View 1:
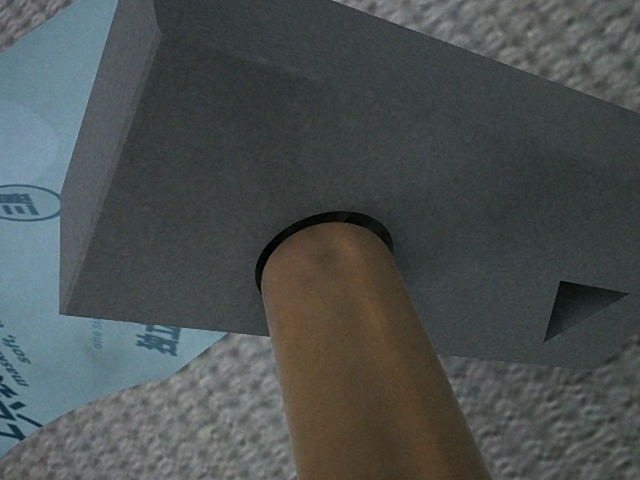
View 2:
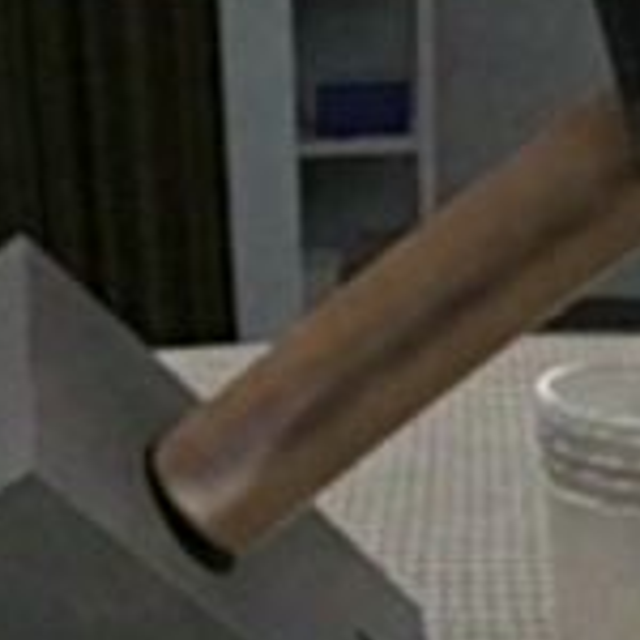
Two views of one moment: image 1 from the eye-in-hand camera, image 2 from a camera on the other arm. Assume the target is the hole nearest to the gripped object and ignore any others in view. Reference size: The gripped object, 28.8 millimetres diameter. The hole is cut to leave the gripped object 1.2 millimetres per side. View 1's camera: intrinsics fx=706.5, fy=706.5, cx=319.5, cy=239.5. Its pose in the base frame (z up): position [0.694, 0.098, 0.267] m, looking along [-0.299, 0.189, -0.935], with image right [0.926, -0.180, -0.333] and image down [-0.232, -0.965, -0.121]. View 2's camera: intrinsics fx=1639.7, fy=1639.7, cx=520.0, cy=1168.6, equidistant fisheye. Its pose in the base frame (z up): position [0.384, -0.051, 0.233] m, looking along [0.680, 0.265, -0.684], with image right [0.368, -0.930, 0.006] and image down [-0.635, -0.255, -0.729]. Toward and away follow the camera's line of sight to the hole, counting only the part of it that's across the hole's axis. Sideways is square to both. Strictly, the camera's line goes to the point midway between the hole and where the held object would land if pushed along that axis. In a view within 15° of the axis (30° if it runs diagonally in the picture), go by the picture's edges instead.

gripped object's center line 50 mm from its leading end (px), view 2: (394, 341)
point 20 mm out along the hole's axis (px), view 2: (275, 460)
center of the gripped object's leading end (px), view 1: (326, 274)
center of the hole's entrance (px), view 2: (191, 507)
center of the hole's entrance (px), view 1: (325, 265)

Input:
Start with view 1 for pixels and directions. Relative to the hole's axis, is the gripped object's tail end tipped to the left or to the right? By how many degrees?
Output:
left, 1°
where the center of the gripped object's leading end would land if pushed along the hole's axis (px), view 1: (323, 265)

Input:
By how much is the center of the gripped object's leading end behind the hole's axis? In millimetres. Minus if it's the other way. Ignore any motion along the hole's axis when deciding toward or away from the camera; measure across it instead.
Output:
0
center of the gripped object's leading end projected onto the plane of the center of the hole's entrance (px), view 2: (190, 507)
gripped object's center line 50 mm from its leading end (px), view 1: (386, 463)

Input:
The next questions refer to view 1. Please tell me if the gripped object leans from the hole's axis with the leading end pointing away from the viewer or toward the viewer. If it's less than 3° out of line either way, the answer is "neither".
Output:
away
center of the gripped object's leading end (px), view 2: (201, 500)
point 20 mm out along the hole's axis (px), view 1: (350, 336)

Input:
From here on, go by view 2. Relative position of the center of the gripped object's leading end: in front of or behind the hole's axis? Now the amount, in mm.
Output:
0 mm

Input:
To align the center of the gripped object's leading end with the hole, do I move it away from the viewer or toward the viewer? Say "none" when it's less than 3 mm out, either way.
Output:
none
